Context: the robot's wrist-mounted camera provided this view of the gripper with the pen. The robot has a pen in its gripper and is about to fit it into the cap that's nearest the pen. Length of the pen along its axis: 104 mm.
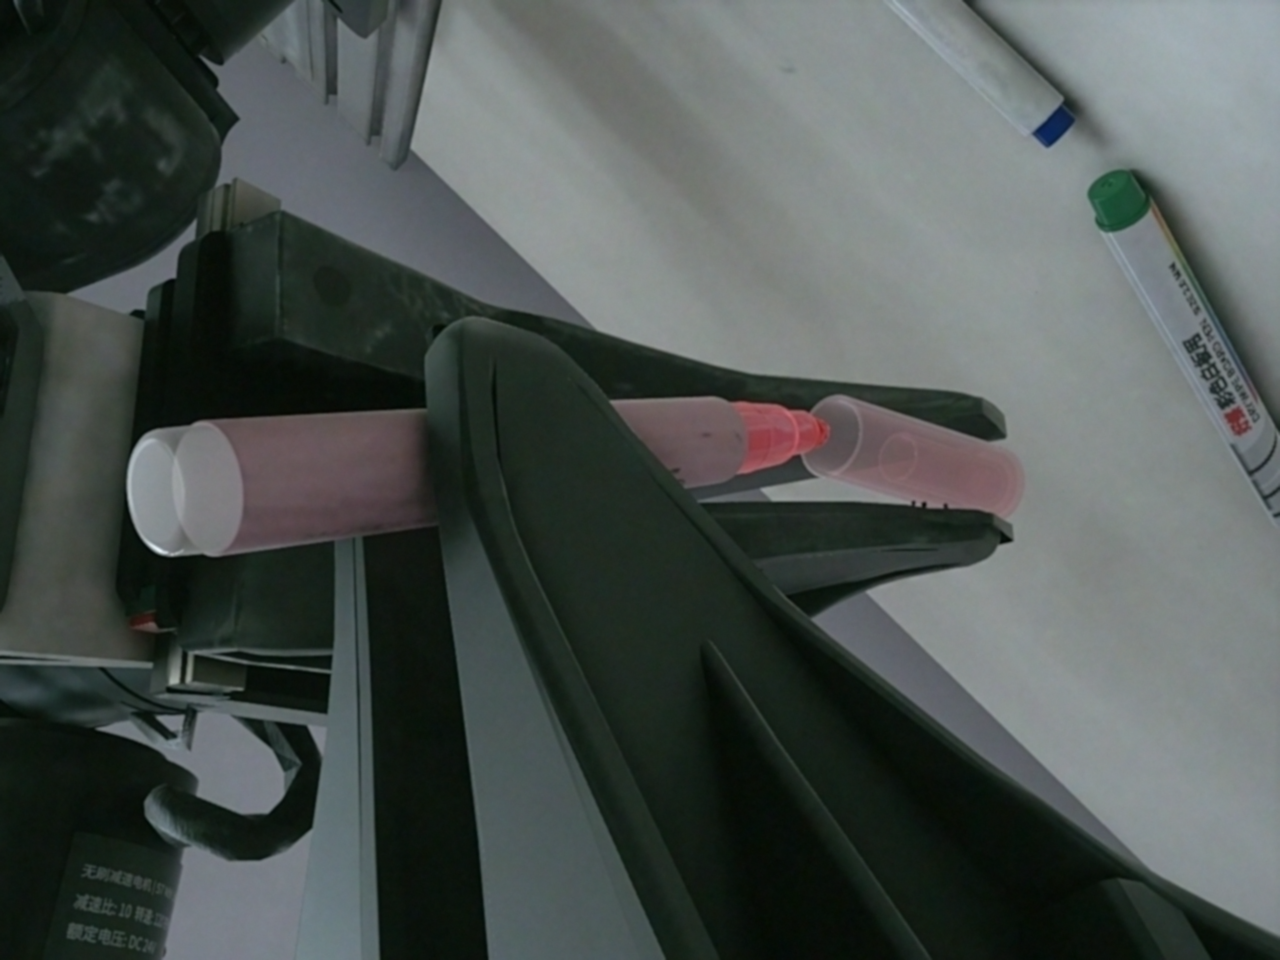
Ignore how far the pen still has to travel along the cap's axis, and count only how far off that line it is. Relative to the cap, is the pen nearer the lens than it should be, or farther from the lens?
Nearer
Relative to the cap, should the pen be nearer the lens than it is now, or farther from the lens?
Farther
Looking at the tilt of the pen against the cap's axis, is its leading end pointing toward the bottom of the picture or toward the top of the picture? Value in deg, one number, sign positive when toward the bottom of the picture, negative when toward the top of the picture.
-12.4
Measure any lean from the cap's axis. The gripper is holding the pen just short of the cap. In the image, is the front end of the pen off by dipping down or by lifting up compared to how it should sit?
up
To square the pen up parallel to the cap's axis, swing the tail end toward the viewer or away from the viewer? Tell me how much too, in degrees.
away, 13.1°
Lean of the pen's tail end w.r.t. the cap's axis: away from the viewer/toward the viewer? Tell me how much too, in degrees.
toward, 13.1°
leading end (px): [825, 431]
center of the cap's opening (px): [831, 436]
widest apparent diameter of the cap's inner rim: 73 px
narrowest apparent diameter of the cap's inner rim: 53 px
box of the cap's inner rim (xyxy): [804, 400, 859, 472]
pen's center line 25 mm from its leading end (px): [720, 441]
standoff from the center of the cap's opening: 3.8 mm
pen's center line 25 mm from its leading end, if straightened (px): [700, 392]
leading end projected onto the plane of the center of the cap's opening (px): [842, 437]
